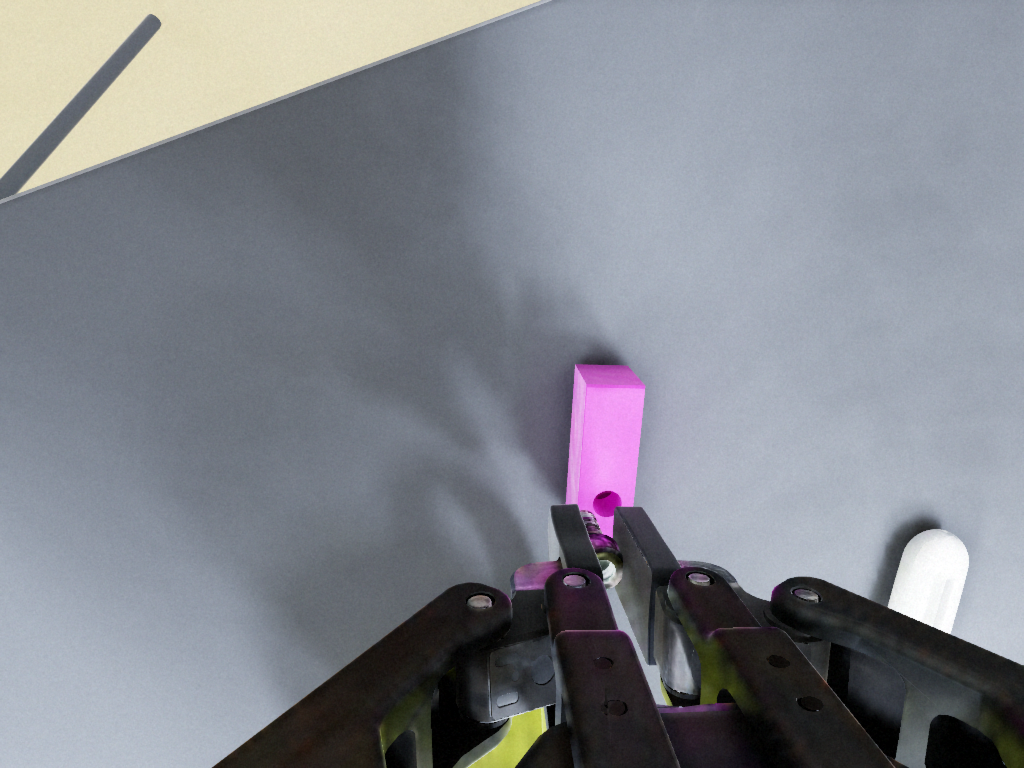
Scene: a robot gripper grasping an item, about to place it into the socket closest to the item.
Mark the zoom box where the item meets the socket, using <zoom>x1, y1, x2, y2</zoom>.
<zoom>500, 450, 650, 600</zoom>
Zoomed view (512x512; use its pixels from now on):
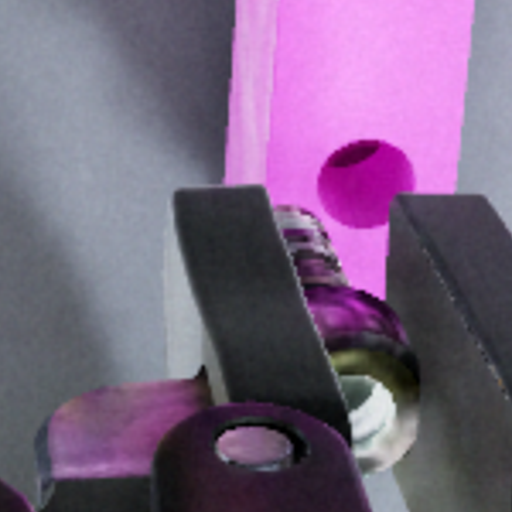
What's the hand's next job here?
Swing the item's tail end 2° left, pivoting on its leading end. Move the item 8.5 mm right. Then slide it straight in.
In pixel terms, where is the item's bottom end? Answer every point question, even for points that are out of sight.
(282, 246)
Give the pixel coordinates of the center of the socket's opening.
(366, 184)
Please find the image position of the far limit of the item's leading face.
(296, 284)
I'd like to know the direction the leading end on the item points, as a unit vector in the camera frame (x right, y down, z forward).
[-0.09, -0.30, 0.95]
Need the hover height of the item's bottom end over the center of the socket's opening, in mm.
5.1
